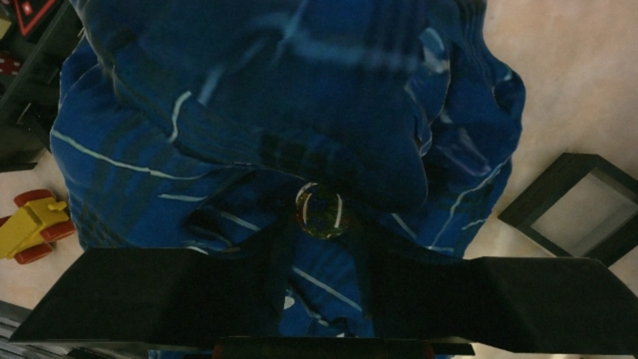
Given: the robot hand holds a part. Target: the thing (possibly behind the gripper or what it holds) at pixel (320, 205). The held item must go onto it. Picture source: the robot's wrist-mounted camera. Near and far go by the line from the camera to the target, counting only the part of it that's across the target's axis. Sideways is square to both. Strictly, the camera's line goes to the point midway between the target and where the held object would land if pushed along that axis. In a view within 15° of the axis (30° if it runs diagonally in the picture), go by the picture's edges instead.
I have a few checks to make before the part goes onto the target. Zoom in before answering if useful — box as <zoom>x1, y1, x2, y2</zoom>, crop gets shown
<zoom>260, 130, 380, 250</zoom>
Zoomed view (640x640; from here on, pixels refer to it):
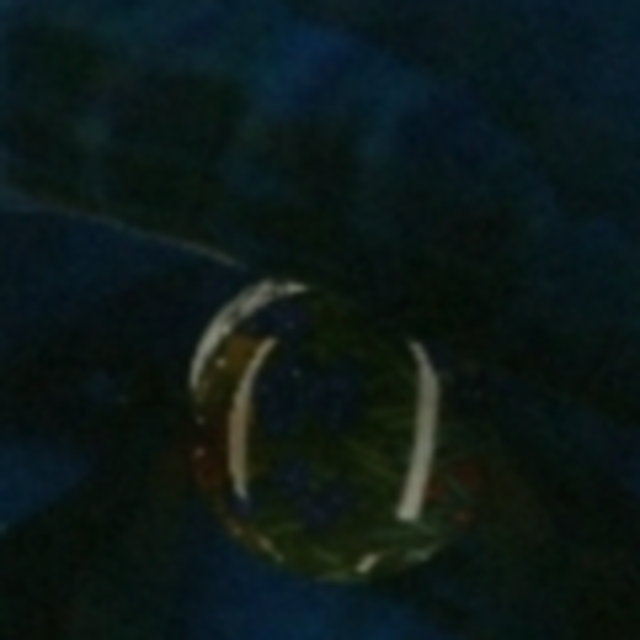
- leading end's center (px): (341, 433)
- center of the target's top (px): (321, 402)
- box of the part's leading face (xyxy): [188, 283, 497, 574]
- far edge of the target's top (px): (273, 518)
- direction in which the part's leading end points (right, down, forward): [0.02, -0.20, 0.98]
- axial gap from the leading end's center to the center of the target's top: 1.27 cm
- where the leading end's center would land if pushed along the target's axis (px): (352, 403)

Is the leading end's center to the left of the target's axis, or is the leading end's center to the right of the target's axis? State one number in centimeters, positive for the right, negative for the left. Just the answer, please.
0.44

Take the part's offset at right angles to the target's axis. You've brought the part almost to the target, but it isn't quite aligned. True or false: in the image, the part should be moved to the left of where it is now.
True

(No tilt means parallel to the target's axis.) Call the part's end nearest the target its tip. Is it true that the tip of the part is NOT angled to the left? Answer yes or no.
no
